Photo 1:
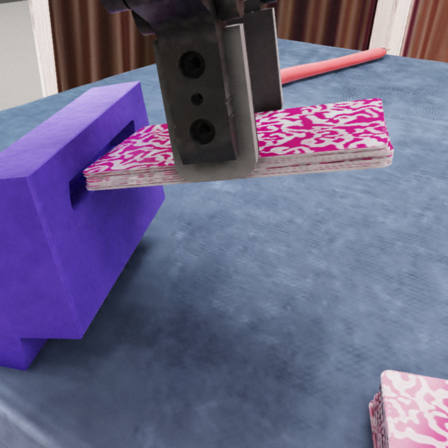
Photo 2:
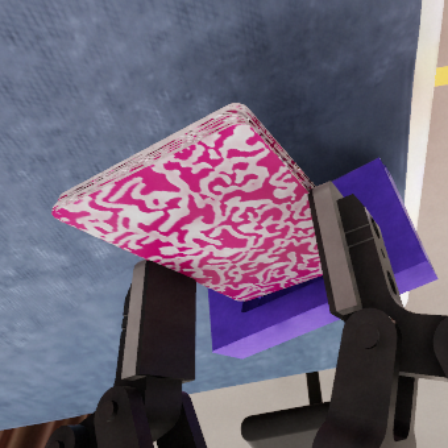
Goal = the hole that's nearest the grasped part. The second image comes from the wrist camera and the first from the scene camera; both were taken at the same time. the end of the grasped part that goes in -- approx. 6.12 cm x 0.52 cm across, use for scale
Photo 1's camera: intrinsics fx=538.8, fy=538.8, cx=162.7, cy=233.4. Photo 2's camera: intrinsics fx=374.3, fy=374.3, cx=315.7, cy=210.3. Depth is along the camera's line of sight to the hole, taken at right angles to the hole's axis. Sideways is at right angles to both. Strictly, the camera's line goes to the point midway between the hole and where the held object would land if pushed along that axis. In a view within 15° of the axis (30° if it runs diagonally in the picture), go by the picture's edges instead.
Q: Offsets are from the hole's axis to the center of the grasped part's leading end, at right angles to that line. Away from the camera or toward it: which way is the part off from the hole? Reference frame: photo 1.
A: toward
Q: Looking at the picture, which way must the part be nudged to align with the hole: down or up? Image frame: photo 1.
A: Down
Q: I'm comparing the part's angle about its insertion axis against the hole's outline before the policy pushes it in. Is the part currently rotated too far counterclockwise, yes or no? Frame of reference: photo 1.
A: No.
